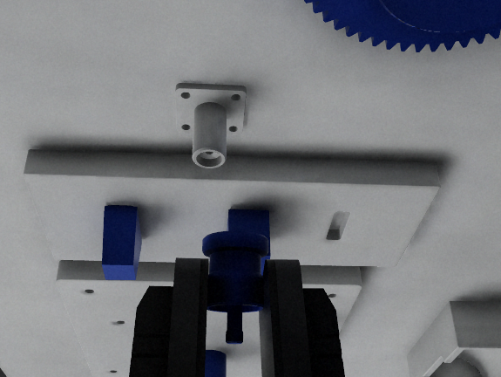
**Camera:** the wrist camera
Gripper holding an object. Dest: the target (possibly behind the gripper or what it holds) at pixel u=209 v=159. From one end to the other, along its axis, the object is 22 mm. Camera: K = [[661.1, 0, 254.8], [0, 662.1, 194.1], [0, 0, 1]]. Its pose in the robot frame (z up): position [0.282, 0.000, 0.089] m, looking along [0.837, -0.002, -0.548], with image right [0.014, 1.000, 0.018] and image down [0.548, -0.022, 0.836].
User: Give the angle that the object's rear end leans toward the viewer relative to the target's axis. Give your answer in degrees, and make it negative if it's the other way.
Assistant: -15
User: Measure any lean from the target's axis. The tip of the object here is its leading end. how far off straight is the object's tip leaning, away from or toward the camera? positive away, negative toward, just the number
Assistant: -15°
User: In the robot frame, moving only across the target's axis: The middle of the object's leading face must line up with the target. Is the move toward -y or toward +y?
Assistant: -y
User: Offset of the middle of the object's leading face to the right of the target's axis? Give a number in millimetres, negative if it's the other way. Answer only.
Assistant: 6
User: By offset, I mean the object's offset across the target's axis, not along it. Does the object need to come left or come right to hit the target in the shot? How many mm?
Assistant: Left, 6 mm
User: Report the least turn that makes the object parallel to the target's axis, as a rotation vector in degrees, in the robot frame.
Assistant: [-1, -15, 0]
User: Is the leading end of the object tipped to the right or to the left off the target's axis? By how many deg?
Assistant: 0°
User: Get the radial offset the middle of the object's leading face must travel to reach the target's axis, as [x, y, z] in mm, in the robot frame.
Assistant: [2.9, -6.5, 0.0]
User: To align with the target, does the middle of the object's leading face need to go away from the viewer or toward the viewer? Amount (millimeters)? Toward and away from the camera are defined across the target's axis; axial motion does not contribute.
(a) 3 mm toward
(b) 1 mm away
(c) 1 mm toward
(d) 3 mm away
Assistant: d
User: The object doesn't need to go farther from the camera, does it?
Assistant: Yes, it does.
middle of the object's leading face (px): (235, 238)
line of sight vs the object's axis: 76°
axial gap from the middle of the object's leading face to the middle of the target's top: 24 mm
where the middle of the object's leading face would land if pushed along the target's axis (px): (235, 151)
